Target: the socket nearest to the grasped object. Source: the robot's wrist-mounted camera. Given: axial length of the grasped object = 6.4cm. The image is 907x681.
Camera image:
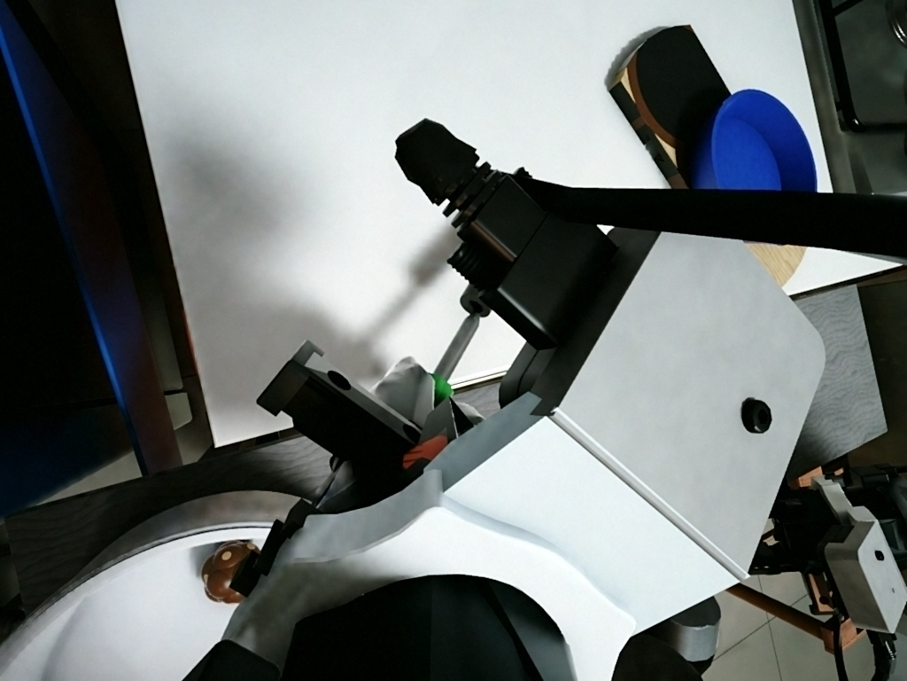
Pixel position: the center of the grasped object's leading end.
(476, 314)

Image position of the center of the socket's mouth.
(474, 306)

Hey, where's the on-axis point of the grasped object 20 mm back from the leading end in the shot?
(456, 348)

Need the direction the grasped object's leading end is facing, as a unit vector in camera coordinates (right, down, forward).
[0.45, -0.77, 0.45]

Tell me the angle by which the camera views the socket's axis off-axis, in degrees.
58°

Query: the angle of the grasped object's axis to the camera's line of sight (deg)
59°

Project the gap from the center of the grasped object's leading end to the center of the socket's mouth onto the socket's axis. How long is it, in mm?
1.8 mm

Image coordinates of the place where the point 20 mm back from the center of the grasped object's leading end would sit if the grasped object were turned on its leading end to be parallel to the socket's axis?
(457, 348)

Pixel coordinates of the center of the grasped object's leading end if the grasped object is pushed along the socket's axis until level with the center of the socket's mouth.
(478, 311)

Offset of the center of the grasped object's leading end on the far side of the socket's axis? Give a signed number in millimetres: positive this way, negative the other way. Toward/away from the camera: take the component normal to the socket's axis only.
1.8

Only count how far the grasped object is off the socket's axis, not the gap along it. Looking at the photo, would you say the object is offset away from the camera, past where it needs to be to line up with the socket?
Yes
